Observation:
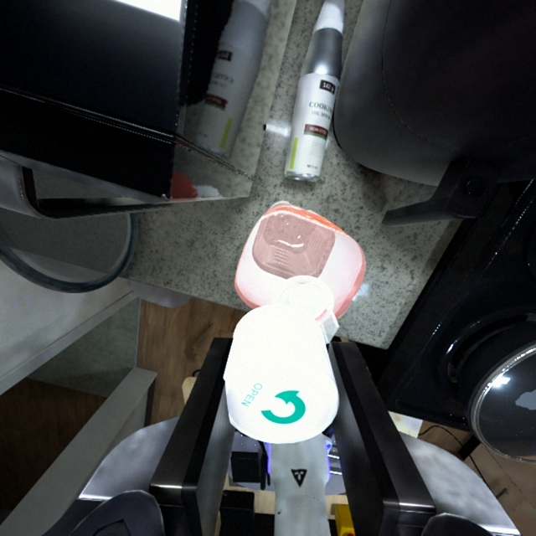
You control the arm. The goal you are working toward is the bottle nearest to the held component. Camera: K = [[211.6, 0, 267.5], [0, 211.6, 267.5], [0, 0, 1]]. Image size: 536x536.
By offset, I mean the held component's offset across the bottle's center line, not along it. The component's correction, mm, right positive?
13.0 mm
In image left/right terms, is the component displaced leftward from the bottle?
Yes
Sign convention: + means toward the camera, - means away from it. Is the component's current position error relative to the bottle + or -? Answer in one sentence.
The error is +.
